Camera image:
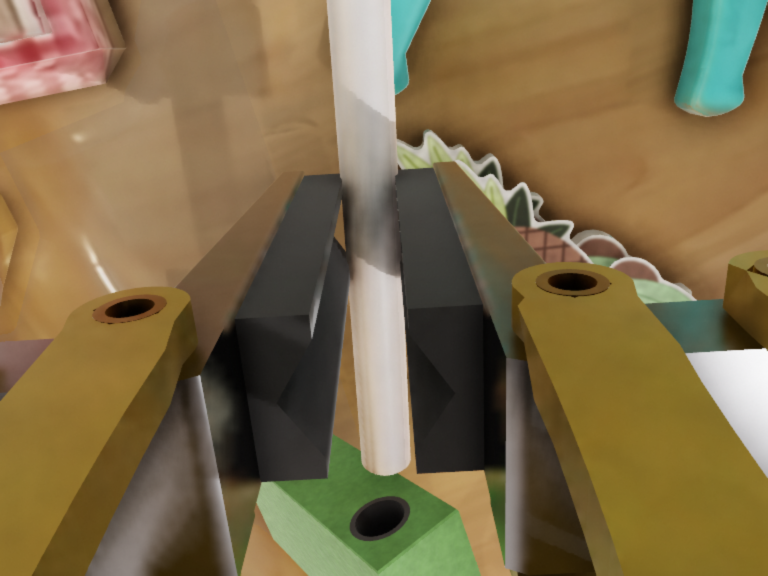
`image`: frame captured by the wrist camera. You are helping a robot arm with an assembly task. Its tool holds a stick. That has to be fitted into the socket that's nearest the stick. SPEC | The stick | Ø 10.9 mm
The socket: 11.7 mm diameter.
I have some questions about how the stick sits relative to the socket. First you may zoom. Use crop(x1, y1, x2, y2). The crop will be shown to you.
crop(230, 246, 560, 576)
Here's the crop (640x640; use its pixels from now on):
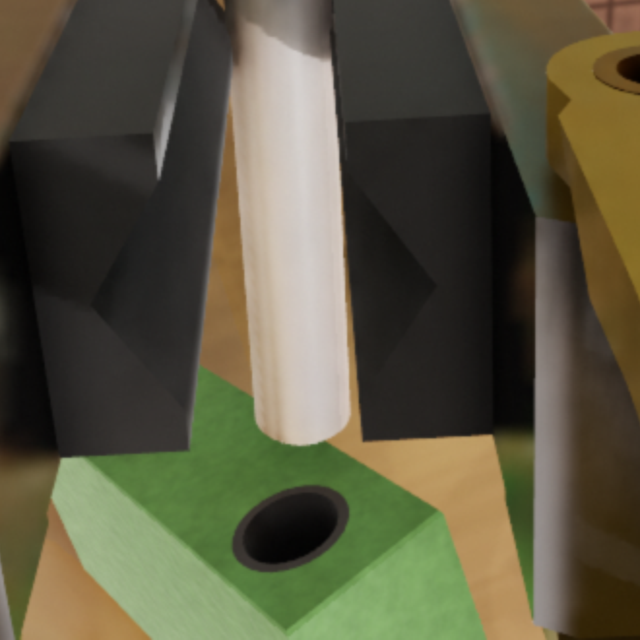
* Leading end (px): [303, 418]
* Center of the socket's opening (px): [290, 527]
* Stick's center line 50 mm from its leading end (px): [278, 8]
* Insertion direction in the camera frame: [0.31, 0.90, 0.32]
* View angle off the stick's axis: 54 degrees
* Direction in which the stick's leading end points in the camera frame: [0.05, 0.93, 0.36]
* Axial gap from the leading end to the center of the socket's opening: 1.16 cm
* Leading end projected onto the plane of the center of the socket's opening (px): [333, 498]
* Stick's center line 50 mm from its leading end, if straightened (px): [155, 25]
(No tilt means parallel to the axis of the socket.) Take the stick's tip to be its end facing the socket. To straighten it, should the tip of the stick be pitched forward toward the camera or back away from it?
The tip should be pitched forward toward the camera.
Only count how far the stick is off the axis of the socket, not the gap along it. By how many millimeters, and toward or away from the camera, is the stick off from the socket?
1.9 mm away from the camera.
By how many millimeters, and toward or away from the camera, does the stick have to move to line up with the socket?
1.9 mm toward the camera.
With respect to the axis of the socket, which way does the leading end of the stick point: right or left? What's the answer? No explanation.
Left
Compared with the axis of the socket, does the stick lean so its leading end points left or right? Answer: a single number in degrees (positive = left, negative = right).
14
